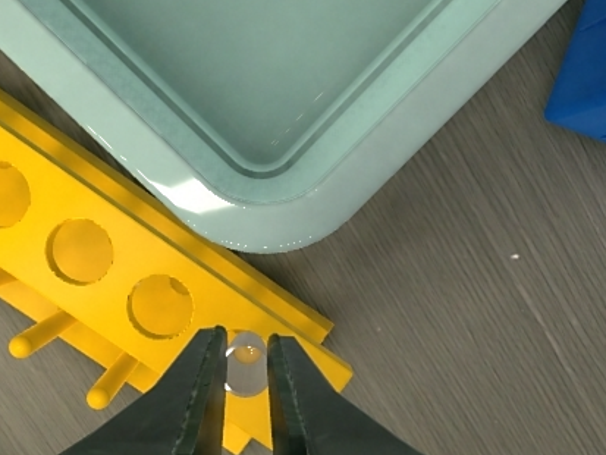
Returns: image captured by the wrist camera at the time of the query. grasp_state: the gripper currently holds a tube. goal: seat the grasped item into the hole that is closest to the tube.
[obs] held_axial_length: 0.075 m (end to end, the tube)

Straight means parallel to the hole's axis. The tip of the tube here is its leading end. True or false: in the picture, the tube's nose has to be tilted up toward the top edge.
True
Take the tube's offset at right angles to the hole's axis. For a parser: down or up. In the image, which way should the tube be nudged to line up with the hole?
down
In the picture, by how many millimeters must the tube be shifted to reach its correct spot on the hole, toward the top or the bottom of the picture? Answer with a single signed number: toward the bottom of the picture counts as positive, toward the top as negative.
+5.3 mm
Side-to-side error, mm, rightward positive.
3.1 mm
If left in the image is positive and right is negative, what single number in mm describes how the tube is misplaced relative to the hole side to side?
-3.1 mm
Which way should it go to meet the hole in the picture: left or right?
Left
